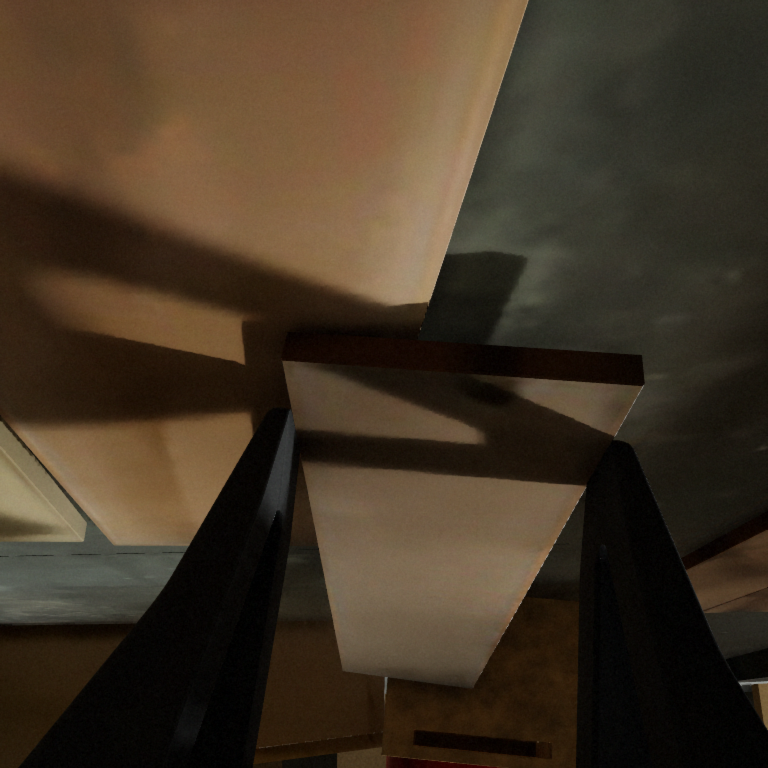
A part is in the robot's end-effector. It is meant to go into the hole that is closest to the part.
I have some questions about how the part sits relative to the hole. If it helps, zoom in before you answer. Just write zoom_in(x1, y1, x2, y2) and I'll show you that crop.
zoom_in(230, 348, 650, 768)
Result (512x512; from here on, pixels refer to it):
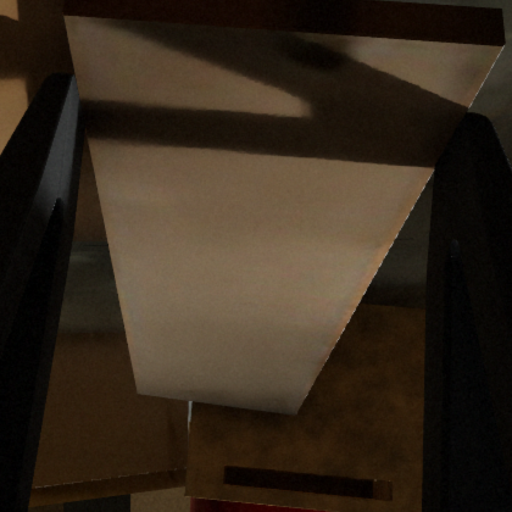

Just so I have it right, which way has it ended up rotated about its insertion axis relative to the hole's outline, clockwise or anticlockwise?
Clockwise

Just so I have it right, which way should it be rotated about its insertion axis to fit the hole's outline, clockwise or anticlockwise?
Anticlockwise

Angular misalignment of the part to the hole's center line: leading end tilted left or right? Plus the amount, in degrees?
left, 1°

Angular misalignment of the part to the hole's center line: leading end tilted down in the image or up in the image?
down

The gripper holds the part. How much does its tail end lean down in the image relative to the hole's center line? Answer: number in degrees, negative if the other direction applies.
-6

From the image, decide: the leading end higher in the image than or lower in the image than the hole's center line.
higher

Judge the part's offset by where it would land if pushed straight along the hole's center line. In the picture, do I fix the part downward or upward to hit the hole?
Fix it downward in the picture.
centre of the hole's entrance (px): (307, 483)
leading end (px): (216, 397)
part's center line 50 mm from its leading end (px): (221, 362)
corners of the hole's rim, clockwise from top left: (224, 464), (392, 481), (392, 501), (223, 484)
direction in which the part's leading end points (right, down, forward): [0.00, 0.55, 0.84]

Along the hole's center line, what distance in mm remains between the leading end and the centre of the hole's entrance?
Can't tell exactly when looking along the axis: probably 0 to 17 mm. A look from the side would settle it.
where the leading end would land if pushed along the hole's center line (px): (216, 397)
